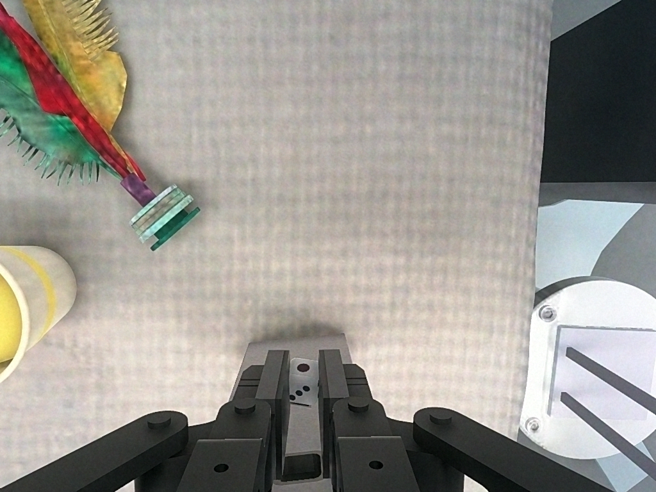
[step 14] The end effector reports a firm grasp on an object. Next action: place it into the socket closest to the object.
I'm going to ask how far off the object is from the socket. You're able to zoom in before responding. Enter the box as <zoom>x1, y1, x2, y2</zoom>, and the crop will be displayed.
<zoom>230, 292, 430, 492</zoom>
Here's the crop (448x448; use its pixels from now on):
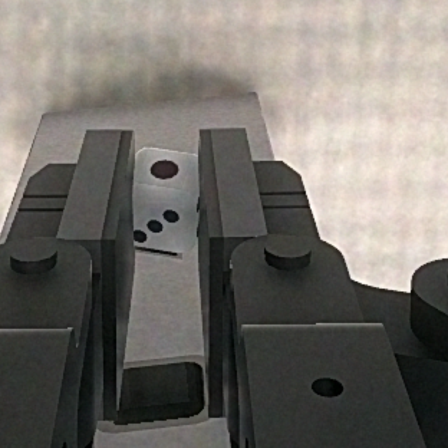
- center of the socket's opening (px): (155, 391)
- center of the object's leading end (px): (164, 228)
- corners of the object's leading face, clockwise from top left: (139, 198), (208, 209), (192, 261), (119, 249)
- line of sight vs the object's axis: 46.4°
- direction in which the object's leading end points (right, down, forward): [-0.02, 0.89, 0.45]
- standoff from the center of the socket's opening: 25.7 mm
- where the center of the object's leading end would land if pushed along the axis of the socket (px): (181, 389)
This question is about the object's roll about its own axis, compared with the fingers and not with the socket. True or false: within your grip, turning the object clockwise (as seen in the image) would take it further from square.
True
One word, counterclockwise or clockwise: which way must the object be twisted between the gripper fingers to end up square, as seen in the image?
counterclockwise
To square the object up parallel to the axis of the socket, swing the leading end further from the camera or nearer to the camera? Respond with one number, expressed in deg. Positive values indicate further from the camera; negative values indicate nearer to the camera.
-19.6
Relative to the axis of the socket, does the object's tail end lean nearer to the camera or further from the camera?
nearer
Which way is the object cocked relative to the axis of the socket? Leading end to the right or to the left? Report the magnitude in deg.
left, 3.7°
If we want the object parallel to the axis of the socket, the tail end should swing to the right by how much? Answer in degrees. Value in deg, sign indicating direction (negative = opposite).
-3.7
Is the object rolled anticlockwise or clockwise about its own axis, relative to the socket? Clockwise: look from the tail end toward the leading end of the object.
clockwise
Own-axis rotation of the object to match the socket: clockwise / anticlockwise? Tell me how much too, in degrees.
anticlockwise, 15.1°
